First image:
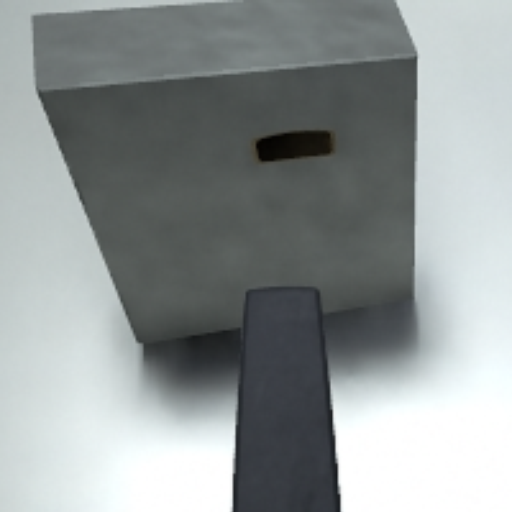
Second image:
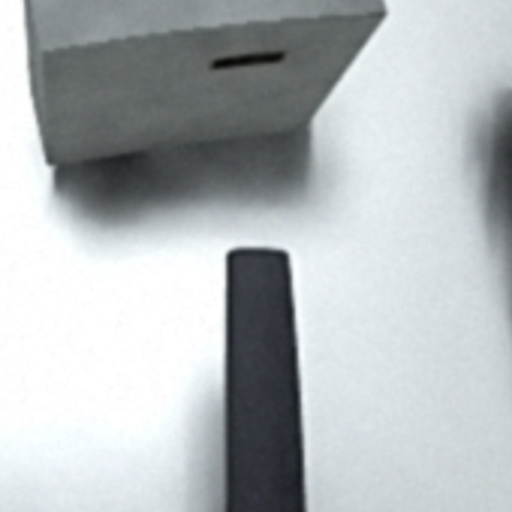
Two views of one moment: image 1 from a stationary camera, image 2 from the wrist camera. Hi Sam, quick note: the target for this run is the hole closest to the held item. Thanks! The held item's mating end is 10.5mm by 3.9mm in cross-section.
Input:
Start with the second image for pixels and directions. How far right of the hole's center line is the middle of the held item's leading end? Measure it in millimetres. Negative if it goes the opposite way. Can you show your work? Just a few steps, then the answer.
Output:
Leading end at (257, 248), hole at (248, 60)
Gap along the axis ≈ 32.8 mm
Pushed straight in, it lands at (209, 56)
Its miss has a component of 36.6 px left
Scale that way ≈ 6.3 px/mm
Offset = 36.6 / 6.3 = 5.8 mm
So: -5.8
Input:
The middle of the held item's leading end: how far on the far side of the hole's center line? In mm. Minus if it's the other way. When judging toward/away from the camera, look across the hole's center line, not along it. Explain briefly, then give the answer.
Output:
The second image: leading end at (257, 248), hole at (248, 60)
The first image: leading end at (283, 289), hole at (294, 145)
Let g be the gap along the axis, d the offset away from the second image's camera, and s the offset to the right in the second image
s ≈ -5.8 mm
In the second image it looks 28.6 mm out along the axis: 0.93 g + 0.37 d + 0.01 s = 28.6
In the first image it looks 17.4 mm out along the axis: 0.63 g + 0.77 d - 0.11 s = 17.4
Solving: g = 32.8 mm, d = -5.1 mm
So: -5.1
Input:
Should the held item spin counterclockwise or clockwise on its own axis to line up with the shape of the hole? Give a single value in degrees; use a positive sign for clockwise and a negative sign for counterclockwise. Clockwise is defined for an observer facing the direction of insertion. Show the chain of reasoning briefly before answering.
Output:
Across its leading end, its midline runs from (225, 247) to (287, 249)
Matched to the hole, that would run from (225, 247) to (288, 248)
So it's rolled about 1° clockwise
So: -1
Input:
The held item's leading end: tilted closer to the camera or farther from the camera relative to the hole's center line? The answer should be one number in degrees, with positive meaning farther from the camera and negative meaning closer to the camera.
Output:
-1
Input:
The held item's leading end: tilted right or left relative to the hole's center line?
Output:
right
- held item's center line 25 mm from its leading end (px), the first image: (286, 454)
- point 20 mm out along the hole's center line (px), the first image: (319, 234)
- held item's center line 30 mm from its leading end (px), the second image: (264, 442)
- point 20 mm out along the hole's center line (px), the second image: (277, 171)
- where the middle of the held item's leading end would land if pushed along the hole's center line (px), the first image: (245, 131)
